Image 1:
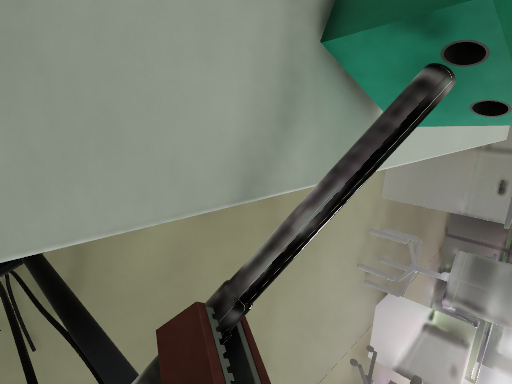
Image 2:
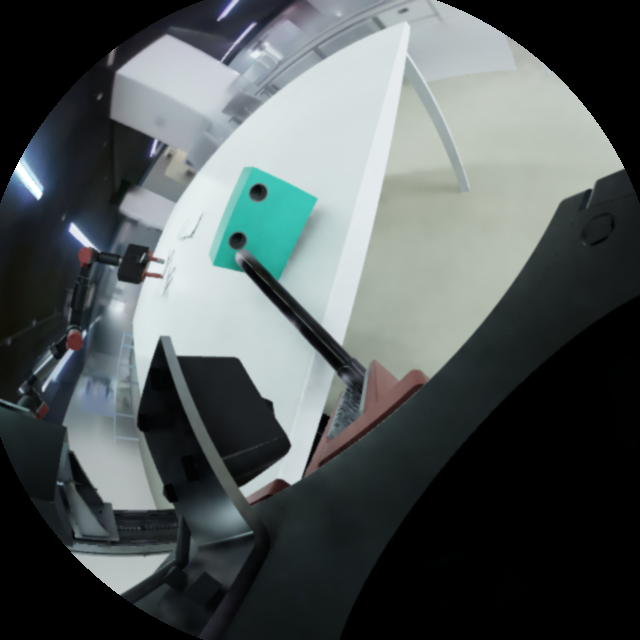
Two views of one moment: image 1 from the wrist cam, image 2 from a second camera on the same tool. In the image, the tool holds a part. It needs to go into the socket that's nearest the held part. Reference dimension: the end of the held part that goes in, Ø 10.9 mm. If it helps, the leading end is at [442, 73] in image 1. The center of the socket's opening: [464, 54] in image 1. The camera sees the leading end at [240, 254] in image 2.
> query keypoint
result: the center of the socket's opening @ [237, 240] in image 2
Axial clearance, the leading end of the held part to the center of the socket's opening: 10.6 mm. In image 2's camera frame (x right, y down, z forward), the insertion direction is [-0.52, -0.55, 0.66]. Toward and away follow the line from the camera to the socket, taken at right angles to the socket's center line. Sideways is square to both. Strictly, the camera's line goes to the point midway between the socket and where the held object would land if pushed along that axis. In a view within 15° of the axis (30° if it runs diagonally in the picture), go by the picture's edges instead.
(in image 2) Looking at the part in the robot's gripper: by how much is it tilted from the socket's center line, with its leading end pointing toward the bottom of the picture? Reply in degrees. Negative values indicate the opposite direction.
-20
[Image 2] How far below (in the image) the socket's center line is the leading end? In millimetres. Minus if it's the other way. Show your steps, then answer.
Leading end at [240, 254], socket at [237, 240]
Gap along the axis ≈ 10.6 mm
Pushed straight in, it lands at [236, 249]
Its miss has a component of 8.4 px toward the bottom of the picture
Scale that way ≈ 1.34 px/mm
Offset = 8.4 / 1.34 = 6.3 mm
=> +6.3
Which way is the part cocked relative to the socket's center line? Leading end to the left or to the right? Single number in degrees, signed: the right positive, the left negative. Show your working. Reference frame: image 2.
Leading end at [240, 254]
50 mm back along its center line: [286, 304]
If it were straight, that would be at [266, 288]
The difference has a component of 21.7 px to the right
At about 1.86 px/mm, that's 21.7 / 1.86 = 11.7 mm
Its tail end leans asin(11.7 / 50) = 14° that way, so its leading end points to the left
=> -14
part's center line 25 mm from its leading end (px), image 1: [386, 133]
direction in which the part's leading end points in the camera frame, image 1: [0.66, -0.74, -0.09]
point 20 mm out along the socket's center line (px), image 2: [245, 249]
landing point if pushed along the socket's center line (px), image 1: [452, 43]
